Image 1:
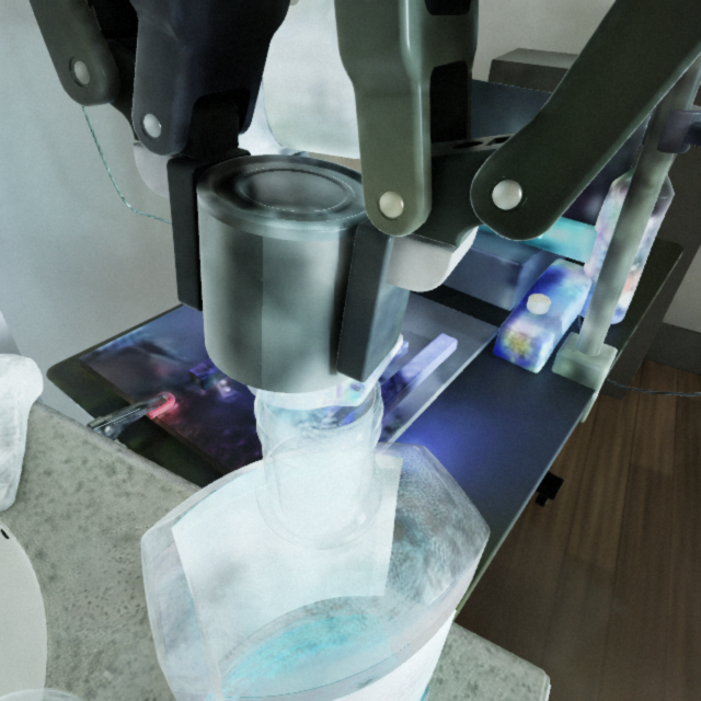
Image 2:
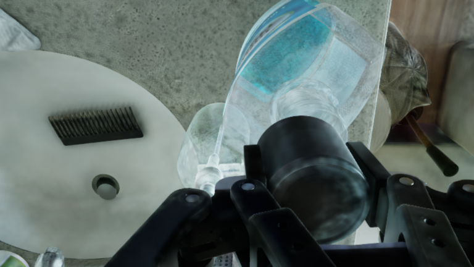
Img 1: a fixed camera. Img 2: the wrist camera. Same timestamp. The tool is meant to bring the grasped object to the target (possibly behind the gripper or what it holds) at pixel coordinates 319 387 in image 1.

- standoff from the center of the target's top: 14.1 mm

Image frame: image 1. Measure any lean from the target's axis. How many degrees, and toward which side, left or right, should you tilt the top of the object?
4 degrees, left

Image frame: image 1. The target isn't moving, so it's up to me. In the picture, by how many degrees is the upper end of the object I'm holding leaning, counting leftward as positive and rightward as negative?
-4°

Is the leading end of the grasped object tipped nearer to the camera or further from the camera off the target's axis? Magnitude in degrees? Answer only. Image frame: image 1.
further, 1°
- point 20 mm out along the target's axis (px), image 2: (319, 159)
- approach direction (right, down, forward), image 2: [0.05, -0.41, 0.91]
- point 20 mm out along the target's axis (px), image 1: (319, 329)
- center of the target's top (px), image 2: (313, 140)

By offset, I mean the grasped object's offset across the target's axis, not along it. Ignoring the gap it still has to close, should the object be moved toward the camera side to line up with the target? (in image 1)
Yes

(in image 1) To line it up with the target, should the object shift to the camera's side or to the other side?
the camera's side
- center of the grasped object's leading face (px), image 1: (288, 339)
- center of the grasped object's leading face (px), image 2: (299, 155)
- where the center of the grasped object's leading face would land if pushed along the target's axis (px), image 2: (296, 143)
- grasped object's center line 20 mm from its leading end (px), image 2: (307, 176)
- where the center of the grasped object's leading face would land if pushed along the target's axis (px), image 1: (290, 379)
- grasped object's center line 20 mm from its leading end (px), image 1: (291, 273)
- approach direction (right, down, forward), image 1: [-0.04, 0.79, 0.62]
